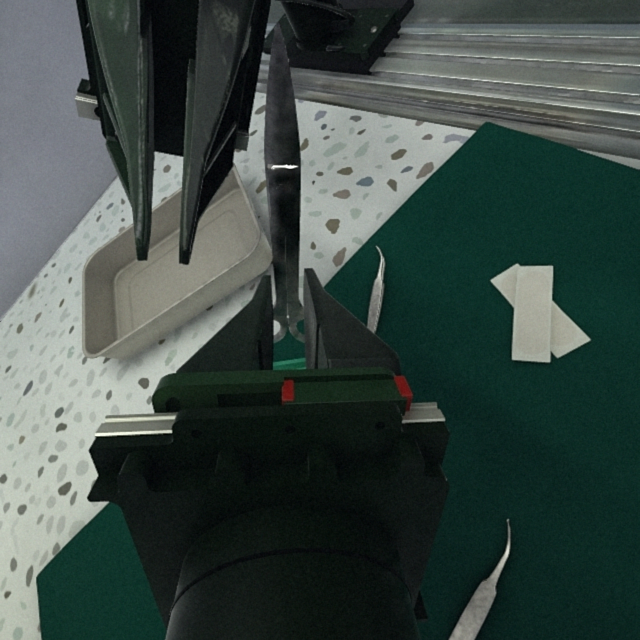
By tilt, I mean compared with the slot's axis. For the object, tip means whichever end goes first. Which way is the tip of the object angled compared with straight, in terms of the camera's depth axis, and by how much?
Away from the camera, 6°
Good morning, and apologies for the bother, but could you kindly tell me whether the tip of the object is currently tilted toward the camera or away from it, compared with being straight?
Away
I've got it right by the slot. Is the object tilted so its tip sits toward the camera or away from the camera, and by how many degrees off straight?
Tip away from the camera, 6°
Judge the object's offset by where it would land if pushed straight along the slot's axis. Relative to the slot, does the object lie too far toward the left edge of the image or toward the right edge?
It lies too far toward the right edge.
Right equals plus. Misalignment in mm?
4 mm
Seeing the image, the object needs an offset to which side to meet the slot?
The left
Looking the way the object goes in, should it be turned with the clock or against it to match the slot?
Against it
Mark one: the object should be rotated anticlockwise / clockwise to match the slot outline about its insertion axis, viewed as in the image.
anticlockwise
